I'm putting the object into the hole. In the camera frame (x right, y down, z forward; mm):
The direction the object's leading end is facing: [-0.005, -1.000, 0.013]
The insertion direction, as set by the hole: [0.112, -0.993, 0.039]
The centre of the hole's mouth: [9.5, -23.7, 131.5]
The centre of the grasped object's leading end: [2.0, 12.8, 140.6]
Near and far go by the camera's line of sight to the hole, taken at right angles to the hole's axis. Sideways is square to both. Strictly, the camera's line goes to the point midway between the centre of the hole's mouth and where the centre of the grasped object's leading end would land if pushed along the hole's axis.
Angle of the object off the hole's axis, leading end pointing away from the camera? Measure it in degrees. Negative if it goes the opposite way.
-2

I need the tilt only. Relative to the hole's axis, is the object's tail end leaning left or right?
Right

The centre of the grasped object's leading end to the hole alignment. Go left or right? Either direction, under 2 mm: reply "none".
Right

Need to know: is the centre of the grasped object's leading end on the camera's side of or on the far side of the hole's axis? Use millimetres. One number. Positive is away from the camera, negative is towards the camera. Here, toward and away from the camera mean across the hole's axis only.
+10.4
